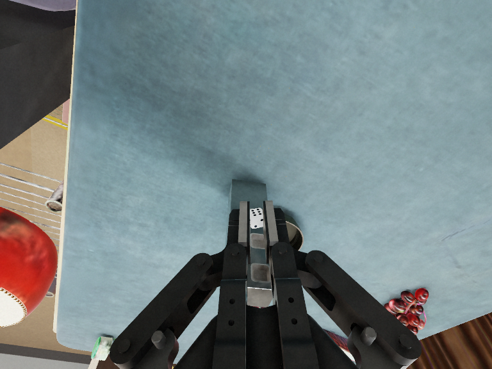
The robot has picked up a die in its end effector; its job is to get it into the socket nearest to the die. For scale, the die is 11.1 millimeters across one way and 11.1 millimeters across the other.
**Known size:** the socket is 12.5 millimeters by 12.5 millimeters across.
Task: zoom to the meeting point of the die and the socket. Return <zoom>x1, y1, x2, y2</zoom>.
<zoom>210, 170, 310, 270</zoom>
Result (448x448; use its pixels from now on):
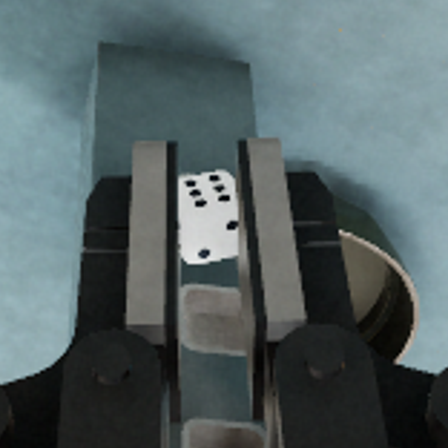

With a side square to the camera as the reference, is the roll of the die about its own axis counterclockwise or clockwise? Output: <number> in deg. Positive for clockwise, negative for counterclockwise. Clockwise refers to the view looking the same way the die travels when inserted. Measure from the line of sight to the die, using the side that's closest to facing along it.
-17

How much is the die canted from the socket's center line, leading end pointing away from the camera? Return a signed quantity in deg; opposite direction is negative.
-3

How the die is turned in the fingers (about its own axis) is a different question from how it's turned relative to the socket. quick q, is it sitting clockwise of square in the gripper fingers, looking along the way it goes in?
no

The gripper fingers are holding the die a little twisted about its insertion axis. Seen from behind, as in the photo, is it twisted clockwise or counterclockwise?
Counterclockwise

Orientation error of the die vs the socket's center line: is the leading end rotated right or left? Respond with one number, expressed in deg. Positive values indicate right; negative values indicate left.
14

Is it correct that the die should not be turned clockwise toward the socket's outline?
No

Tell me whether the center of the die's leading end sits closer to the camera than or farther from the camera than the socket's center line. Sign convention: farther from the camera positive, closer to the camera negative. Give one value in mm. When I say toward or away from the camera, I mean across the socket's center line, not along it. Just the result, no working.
-4.3

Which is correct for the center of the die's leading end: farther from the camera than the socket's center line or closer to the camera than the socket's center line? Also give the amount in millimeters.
Closer, 4.3 mm
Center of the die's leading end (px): (208, 243)
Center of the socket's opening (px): (219, 319)
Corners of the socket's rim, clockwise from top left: (184, 287), (251, 295), (256, 352), (186, 344)
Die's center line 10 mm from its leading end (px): (207, 195)
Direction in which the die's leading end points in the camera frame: [0.03, 0.83, 0.55]
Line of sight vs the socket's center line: 40°
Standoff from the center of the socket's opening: 22.1 mm
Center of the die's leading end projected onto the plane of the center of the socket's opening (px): (181, 325)
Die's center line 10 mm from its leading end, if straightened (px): (221, 201)
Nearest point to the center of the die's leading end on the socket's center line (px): (249, 237)
